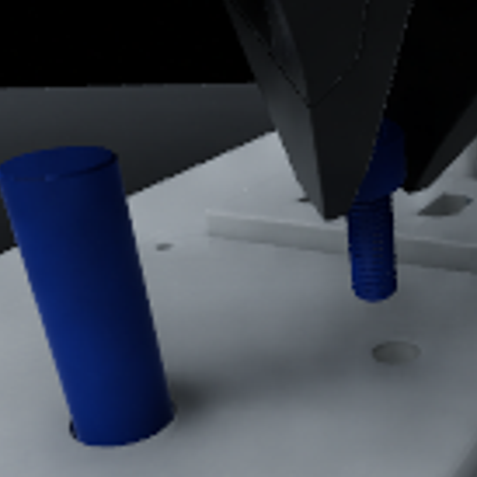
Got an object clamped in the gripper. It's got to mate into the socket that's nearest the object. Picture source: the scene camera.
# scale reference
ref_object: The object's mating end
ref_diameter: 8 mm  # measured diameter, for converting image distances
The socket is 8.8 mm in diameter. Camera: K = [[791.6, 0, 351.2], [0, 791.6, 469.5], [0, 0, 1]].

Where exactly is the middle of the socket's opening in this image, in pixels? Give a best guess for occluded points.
[396, 351]

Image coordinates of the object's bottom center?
[374, 289]

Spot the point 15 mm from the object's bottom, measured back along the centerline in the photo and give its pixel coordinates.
[369, 211]

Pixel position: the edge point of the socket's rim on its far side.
[395, 340]

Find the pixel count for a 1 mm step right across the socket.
5.5

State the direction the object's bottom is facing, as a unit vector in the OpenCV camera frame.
[0.08, 0.70, 0.71]

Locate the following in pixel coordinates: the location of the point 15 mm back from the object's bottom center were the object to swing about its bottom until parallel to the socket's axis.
[371, 205]

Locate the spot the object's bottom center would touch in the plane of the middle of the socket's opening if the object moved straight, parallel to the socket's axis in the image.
[376, 339]

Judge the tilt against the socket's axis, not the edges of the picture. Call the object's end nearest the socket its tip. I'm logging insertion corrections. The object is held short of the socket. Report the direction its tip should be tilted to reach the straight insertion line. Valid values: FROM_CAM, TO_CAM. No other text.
TO_CAM

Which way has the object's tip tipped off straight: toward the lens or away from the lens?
Away from the lens, by 10°.

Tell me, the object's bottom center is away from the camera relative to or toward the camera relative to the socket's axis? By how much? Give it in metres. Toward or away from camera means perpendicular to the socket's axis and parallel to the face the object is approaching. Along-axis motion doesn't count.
0.0052 m away

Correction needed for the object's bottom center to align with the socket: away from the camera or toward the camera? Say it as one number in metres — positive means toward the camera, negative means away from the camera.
+0.0052

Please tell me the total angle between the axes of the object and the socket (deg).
10
